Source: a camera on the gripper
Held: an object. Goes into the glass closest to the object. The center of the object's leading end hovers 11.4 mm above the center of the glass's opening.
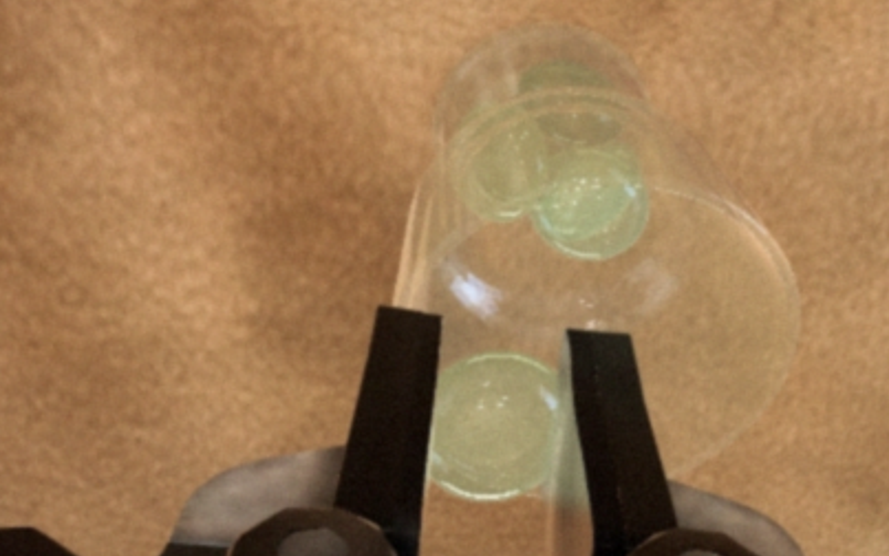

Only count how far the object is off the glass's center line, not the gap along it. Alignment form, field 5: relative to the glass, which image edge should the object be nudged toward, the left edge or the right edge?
Right edge

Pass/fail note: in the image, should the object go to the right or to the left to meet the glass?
To the right

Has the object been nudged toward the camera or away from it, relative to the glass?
Toward it

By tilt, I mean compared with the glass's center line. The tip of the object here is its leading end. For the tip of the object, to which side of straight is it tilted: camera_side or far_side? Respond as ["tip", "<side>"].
["tip", "far_side"]

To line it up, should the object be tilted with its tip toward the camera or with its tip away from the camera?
Tilt it 10.8° with its tip toward the camera.

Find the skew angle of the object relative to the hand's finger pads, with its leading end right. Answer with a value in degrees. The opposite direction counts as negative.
-3.2

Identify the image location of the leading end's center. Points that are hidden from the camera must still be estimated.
(492, 411)

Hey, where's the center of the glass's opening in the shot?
(597, 357)

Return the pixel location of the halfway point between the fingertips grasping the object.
(496, 394)

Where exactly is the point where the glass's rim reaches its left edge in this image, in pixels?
(403, 392)

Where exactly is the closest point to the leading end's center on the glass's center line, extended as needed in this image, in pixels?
(612, 420)

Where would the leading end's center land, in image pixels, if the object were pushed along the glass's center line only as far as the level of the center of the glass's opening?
(484, 346)

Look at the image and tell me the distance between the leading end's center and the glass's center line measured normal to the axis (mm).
14 mm
